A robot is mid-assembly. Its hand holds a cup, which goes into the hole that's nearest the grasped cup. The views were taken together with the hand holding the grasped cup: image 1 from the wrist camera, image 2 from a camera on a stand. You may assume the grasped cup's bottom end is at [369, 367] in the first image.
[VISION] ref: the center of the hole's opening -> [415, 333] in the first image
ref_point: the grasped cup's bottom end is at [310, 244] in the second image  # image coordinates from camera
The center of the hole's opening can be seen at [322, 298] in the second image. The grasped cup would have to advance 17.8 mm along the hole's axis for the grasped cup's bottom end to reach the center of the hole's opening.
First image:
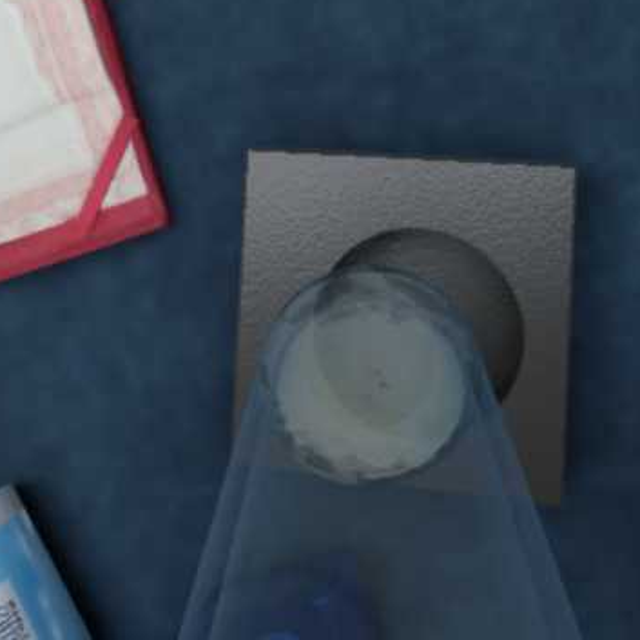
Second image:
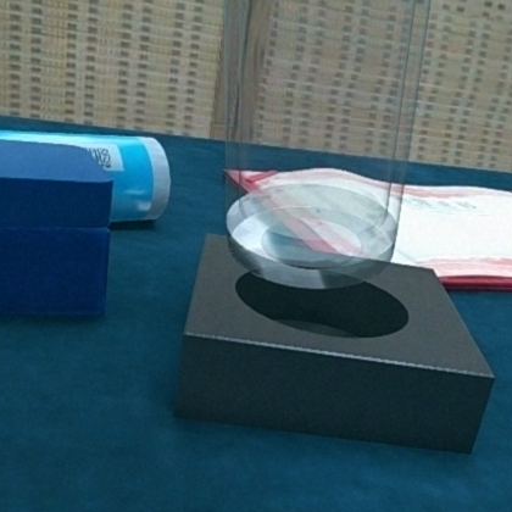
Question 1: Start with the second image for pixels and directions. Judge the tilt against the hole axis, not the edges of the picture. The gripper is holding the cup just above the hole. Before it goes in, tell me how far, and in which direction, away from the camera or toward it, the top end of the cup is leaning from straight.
13 degrees, toward the camera

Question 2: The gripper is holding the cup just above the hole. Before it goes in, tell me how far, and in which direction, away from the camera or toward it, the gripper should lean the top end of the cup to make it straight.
13 degrees, away from the camera

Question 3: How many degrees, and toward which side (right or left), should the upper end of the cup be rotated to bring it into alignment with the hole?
6° to the right

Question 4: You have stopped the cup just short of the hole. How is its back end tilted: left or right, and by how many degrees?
Left, 6°

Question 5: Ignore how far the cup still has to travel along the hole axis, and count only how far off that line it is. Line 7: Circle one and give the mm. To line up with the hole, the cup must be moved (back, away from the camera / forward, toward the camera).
Forward, toward the camera, 11 mm

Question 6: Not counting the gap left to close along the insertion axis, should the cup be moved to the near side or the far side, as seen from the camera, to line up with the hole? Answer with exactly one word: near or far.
near
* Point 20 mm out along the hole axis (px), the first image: [407, 348]
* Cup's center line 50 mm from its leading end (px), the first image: [373, 447]
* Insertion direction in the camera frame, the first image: [0.20, 0.02, 0.98]
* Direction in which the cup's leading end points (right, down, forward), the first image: [0.00, -0.12, 0.99]
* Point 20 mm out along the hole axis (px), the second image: [332, 251]
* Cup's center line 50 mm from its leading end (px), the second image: [319, 122]
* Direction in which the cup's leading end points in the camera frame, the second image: [-0.07, 0.79, 0.61]
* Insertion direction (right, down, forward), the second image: [-0.18, 0.89, 0.42]
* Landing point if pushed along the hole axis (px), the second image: [303, 285]
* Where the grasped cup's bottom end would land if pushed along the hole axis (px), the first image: [379, 353]
